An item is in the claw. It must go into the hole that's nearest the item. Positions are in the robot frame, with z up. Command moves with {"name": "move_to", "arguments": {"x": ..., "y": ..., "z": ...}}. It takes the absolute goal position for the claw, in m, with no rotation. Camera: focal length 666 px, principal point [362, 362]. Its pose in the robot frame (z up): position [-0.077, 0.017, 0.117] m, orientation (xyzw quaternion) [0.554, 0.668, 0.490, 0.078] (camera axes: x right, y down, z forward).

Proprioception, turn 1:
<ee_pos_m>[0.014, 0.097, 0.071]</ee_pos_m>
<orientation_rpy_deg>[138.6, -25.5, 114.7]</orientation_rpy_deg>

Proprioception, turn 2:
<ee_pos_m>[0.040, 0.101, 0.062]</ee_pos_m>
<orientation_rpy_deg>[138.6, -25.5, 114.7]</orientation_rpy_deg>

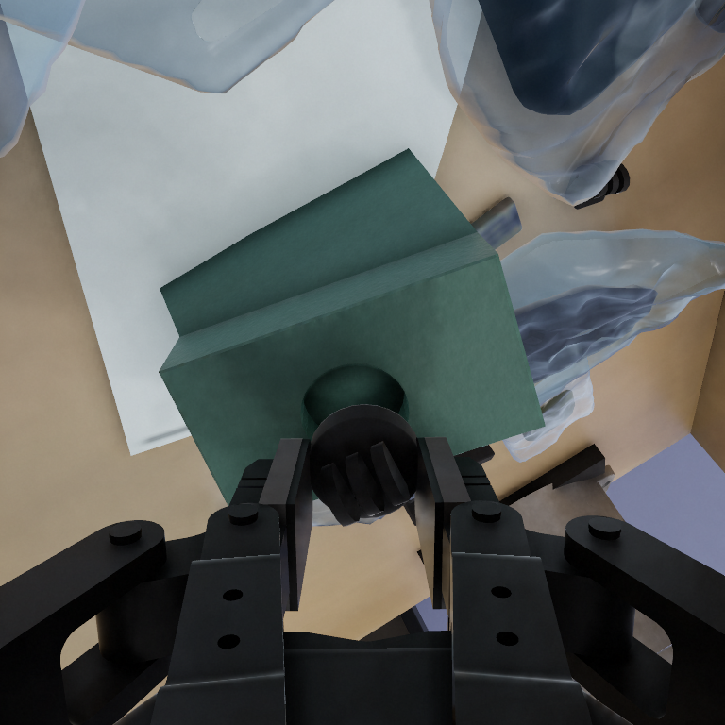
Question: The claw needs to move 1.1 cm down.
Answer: {"name": "move_to", "arguments": {"x": 0.040, "y": 0.101, "z": 0.051}}

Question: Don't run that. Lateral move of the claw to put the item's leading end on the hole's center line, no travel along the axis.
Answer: {"name": "move_to", "arguments": {"x": 0.036, "y": 0.099, "z": 0.059}}

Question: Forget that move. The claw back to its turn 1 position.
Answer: {"name": "move_to", "arguments": {"x": 0.014, "y": 0.097, "z": 0.071}}
